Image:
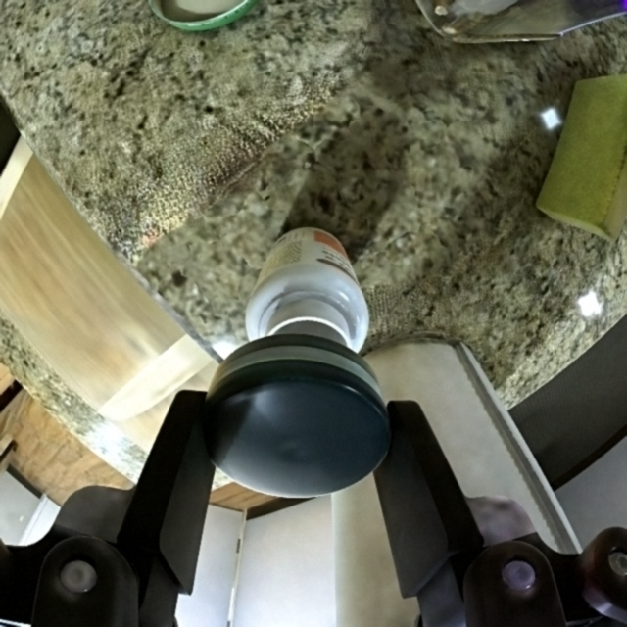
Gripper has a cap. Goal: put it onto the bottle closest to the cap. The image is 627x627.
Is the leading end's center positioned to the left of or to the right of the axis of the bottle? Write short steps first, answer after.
Leading end at (295, 406), bottle at (306, 358)
Gap along the axis ≈ 34.3 mm
Pushed straight on, it lands at (299, 333)
Its miss has a component of 8.4 px left
Scale that way ≈ 3.02 px/mm
Offset = 8.4 / 3.02 = 2.8 mm
Answer: left
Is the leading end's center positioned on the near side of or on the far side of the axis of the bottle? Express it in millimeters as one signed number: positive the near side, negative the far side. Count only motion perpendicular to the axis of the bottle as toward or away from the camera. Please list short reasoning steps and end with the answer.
Leading end at (295, 406), bottle at (306, 358)
Gap along the axis ≈ 34.3 mm
Pushed straight on, it lands at (299, 333)
Its miss has a component of 24.7 px to the near side
Scale that way ≈ 2.55 px/mm
Offset = 24.7 / 2.55 = 9.7 mm
Answer: 9.7
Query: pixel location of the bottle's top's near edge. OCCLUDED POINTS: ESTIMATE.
(308, 316)
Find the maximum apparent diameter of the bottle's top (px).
93 px
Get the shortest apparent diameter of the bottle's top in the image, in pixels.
77 px
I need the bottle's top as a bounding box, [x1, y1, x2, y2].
[260, 316, 353, 394]
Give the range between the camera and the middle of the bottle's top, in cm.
10.8 cm
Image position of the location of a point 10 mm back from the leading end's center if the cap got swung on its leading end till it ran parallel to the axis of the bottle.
(294, 438)
